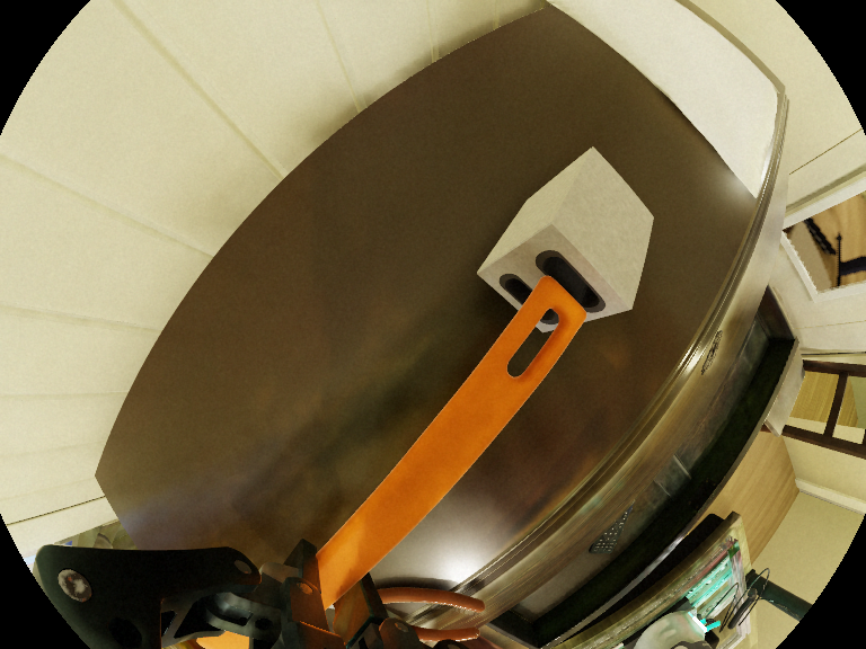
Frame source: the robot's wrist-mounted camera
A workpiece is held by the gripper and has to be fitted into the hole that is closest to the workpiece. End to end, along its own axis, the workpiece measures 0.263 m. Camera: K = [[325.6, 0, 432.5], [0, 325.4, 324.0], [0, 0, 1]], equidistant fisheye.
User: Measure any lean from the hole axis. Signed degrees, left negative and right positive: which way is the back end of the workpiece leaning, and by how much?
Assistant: -8°
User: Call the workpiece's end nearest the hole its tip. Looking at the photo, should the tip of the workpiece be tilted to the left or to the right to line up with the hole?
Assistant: To the left.
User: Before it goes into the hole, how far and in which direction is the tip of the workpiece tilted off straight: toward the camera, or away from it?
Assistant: 15° toward the camera
